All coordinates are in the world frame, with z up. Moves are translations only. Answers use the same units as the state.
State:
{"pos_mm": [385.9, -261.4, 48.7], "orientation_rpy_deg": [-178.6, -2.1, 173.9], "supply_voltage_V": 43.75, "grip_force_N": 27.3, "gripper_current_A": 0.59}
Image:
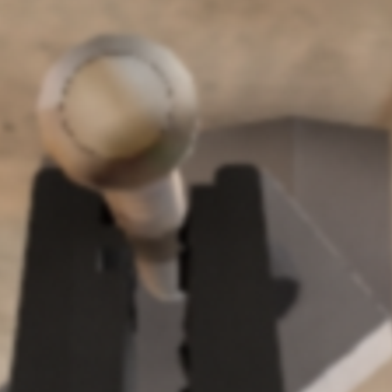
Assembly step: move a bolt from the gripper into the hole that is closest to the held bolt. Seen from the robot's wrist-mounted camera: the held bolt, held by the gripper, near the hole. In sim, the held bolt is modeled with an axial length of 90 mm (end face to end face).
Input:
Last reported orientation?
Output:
[-178.6, -2.1, 173.9]
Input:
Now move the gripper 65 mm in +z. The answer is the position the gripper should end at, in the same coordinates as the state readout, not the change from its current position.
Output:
[385.9, -261.4, 113.7]
